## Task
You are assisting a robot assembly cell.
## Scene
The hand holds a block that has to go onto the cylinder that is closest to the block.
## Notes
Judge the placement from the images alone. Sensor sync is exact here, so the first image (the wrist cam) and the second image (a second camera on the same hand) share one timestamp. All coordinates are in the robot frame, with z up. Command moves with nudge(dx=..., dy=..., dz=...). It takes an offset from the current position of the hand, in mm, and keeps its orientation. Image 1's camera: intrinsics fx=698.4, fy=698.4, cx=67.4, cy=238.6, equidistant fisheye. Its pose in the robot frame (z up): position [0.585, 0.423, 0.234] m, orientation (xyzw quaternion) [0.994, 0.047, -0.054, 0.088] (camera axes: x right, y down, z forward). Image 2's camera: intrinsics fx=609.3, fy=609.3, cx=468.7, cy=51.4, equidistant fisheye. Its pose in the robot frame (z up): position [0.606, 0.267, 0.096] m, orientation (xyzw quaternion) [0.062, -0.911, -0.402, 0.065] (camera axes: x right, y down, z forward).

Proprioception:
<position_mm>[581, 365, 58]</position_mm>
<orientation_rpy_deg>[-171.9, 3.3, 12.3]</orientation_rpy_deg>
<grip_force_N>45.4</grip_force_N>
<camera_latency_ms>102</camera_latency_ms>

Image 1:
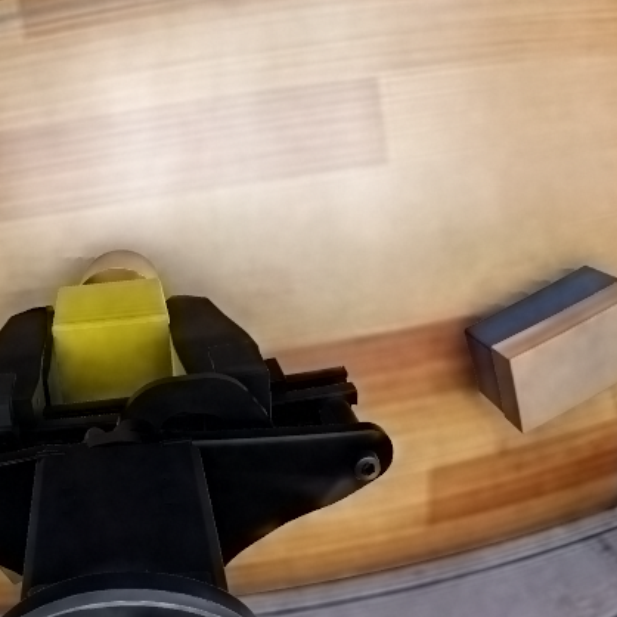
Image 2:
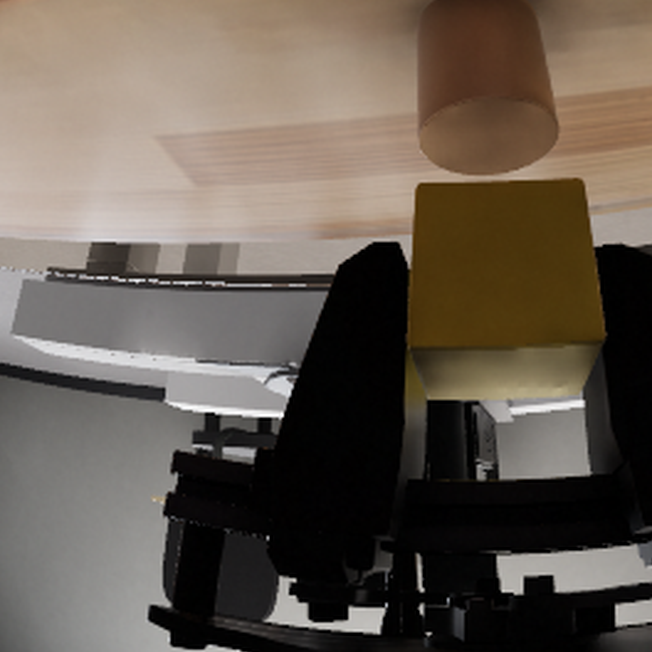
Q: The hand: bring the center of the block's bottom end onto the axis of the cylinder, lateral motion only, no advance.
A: nudge(dx=0, dy=0, dz=0)
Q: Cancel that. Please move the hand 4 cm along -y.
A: nudge(dx=0, dy=-40, dz=0)
